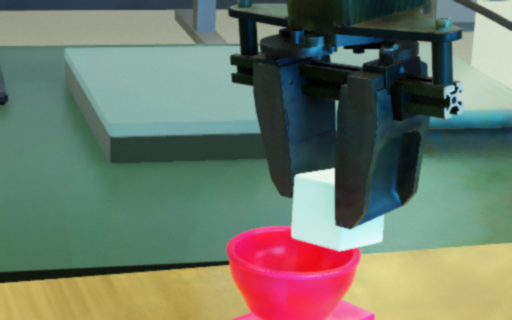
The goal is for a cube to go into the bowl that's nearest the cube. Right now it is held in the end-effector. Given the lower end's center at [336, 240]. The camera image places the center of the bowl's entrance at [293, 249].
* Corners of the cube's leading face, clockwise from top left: [289, 238], [334, 229], [383, 242], [339, 252]
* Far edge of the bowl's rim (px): [296, 228]
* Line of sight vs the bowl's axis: 69 deg
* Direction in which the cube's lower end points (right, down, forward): [-0.05, 0.98, 0.18]
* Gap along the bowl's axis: 3 mm
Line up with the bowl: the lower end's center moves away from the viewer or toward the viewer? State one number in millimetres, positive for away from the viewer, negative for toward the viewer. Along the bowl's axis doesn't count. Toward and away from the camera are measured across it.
-2
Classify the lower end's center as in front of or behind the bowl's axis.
Behind
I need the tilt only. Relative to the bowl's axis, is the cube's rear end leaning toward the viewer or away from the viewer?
Away
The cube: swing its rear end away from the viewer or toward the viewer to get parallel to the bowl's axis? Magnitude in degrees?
7 deg toward
